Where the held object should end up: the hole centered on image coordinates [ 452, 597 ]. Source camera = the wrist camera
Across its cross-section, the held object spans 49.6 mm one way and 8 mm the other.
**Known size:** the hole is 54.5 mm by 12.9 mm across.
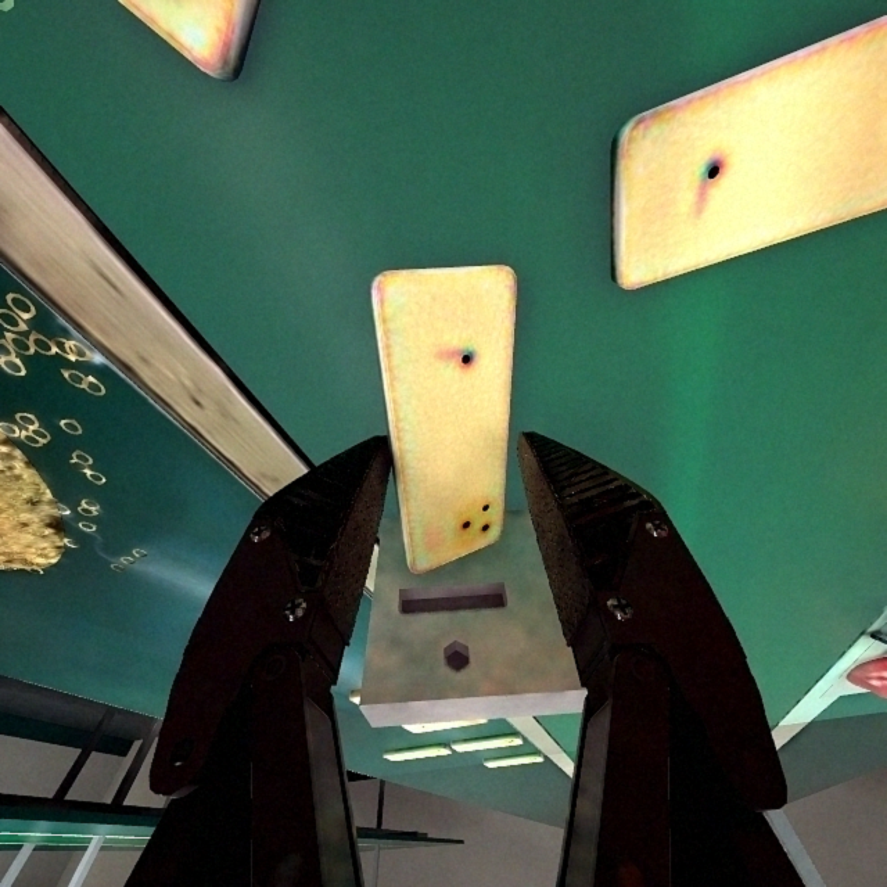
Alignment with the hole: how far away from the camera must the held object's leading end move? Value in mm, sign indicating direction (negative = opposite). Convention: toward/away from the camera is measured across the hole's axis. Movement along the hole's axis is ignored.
-9.9

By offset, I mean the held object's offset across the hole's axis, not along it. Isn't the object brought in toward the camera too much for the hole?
No

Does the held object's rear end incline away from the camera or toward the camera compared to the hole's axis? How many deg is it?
9° away

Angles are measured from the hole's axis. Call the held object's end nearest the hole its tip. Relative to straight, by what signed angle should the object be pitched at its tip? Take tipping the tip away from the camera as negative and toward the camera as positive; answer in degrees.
-9°

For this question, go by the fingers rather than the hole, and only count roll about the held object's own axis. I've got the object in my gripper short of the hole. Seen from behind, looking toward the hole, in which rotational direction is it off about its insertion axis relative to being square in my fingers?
Counter-clockwise

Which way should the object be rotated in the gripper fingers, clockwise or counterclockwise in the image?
Clockwise

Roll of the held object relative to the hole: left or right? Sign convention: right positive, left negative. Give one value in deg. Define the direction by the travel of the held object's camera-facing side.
24

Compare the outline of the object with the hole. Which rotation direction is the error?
Counterclockwise

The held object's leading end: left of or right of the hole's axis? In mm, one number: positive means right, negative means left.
2.5
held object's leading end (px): [456, 553]
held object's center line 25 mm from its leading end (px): [455, 513]
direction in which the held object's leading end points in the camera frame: [0.04, 0.88, 0.48]
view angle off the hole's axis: 27°
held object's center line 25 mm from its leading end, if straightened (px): [455, 519]
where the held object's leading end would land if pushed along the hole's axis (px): [456, 579]
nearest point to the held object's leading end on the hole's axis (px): [451, 572]
